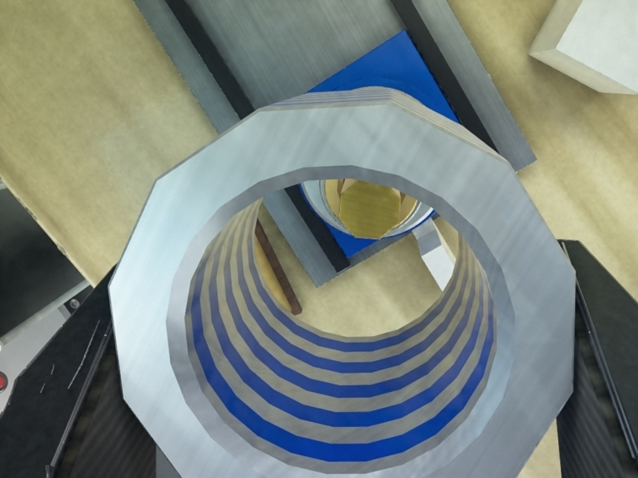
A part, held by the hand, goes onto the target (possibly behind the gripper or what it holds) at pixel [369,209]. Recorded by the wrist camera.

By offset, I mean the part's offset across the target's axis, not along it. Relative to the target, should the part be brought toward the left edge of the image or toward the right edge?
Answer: It should be brought toward the right edge.
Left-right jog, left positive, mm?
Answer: -1.9 mm
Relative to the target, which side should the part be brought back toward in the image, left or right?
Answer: Right
